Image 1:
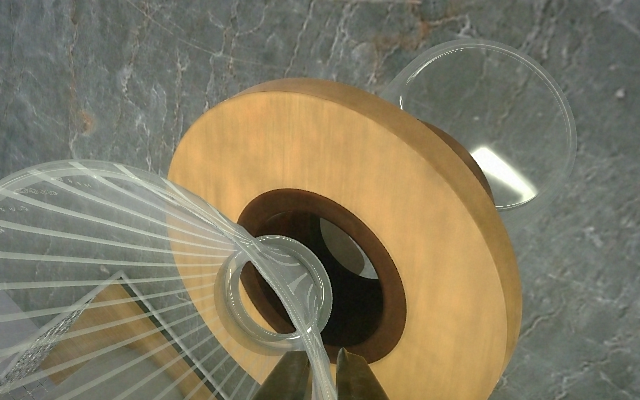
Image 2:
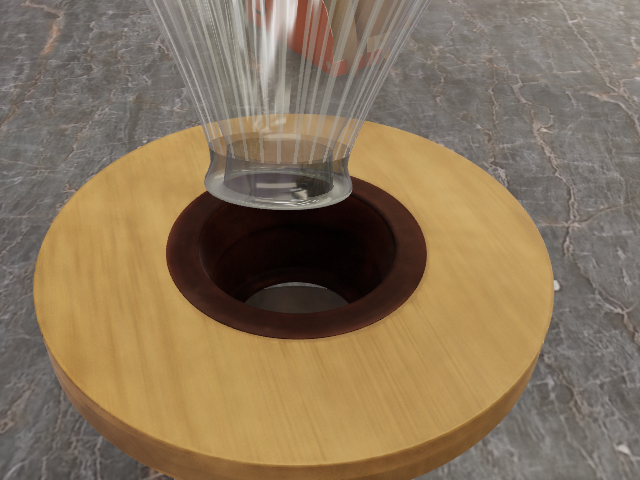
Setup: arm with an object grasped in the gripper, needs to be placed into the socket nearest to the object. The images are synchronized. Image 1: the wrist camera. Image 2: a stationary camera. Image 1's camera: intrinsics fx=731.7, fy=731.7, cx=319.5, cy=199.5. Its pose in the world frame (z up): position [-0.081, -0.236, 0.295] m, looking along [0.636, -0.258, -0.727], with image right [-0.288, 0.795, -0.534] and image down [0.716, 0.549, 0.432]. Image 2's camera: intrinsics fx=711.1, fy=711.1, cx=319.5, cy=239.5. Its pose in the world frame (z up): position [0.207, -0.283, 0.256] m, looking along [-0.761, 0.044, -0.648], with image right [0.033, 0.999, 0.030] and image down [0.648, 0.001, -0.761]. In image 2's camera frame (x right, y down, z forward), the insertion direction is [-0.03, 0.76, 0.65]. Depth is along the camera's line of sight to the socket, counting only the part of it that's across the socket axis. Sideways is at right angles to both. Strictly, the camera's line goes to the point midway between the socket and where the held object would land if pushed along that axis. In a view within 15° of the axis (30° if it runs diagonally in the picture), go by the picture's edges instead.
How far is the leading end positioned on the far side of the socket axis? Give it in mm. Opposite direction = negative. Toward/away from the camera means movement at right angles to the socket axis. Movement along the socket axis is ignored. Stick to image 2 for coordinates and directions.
2.5
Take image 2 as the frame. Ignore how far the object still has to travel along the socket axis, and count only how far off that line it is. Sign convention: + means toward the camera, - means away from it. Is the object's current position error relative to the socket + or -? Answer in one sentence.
The error is -.
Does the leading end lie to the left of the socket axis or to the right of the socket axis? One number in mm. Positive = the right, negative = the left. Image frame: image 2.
-4.4
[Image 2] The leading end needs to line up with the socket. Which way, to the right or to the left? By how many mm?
4.4 mm right
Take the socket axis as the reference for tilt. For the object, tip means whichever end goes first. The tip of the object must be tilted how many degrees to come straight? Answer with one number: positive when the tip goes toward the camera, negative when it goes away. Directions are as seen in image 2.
-20°
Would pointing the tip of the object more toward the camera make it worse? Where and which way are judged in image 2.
Yes
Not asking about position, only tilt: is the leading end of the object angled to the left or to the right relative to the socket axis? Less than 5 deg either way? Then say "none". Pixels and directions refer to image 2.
none
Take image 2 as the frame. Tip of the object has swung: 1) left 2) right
1
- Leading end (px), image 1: (279, 290)
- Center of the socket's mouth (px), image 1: (314, 281)
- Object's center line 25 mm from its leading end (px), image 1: (238, 319)
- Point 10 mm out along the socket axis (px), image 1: (295, 298)
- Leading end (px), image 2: (278, 189)
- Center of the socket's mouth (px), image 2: (297, 241)
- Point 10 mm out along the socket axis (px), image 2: (297, 208)
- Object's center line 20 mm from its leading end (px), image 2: (281, 101)
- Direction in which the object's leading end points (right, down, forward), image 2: [-0.05, 0.94, 0.34]
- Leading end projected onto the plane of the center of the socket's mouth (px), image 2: (279, 234)
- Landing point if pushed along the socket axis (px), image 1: (305, 267)
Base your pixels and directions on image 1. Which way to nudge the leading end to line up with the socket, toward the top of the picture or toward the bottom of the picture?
Down
